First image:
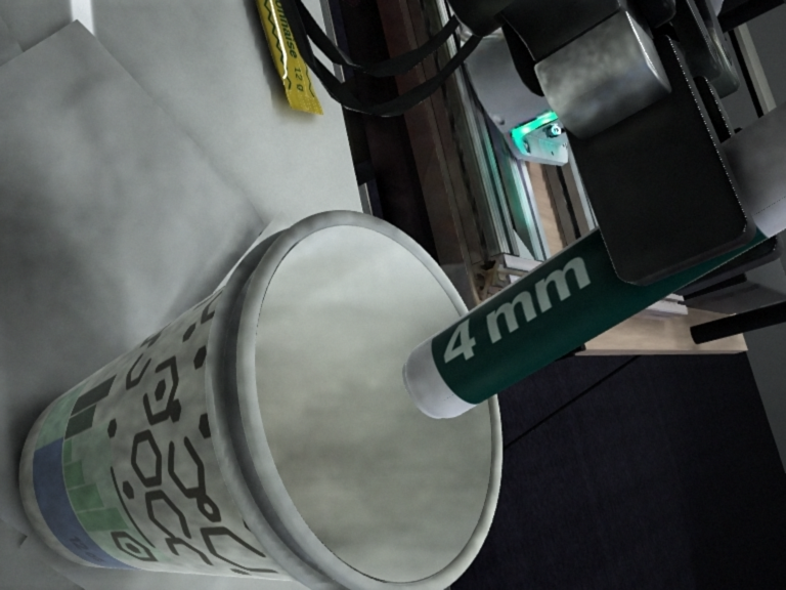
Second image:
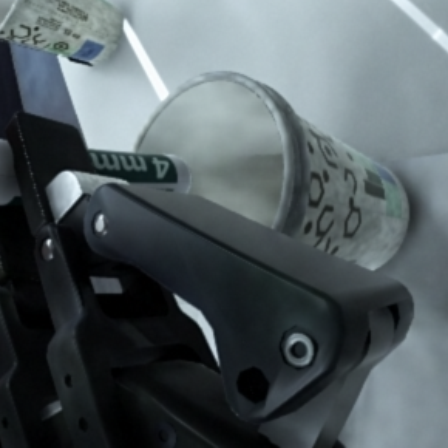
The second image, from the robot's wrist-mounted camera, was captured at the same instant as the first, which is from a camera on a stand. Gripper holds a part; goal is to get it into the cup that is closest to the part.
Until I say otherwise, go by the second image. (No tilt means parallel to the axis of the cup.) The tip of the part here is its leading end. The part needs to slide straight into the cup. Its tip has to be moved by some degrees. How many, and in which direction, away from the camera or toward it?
11 degrees, toward the camera.

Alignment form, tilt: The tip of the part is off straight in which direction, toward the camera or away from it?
The tip is off straight by 11° away from the camera.

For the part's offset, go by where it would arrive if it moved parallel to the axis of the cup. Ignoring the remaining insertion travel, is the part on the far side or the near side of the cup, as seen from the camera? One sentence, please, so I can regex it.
It is on the far side.

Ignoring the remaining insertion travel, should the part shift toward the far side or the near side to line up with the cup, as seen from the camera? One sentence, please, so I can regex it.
It should shift toward the near side.

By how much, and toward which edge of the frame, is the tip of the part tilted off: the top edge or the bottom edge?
8° toward the top edge

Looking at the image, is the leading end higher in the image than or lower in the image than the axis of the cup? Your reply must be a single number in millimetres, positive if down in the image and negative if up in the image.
-0.4

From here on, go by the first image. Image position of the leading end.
(425, 388)

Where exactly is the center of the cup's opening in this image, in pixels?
(398, 391)

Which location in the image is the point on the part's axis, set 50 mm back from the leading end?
(616, 270)

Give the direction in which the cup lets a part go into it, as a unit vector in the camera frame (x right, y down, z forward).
[-0.77, 0.30, 0.57]

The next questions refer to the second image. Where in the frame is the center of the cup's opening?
(192, 183)

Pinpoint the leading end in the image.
(176, 179)

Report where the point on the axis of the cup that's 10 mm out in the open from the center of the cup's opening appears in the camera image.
(172, 179)

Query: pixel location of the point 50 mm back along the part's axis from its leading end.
(70, 176)

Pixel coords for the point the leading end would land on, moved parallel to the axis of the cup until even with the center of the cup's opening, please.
(191, 182)

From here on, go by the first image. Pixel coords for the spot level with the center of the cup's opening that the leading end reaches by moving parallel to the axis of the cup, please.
(399, 395)
